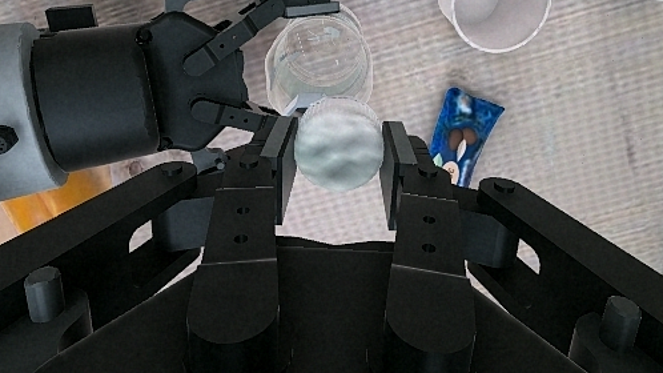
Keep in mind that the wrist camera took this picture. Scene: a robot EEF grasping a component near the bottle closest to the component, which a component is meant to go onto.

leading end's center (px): (339, 133)
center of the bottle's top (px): (310, 132)
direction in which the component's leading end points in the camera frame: [0.02, -0.29, 0.96]
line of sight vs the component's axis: 23 degrees
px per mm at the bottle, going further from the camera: 2.4
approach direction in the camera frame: [0.00, -0.28, 0.96]
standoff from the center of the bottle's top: 5.6 mm
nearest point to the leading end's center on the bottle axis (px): (310, 138)
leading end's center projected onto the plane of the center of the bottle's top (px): (339, 128)
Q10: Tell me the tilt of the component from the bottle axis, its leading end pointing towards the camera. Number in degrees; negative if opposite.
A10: 1
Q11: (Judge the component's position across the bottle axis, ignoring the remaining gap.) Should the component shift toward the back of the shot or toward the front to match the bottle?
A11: Toward the back
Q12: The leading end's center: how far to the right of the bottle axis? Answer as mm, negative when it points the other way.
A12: 11.2
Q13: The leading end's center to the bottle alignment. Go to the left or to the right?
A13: left
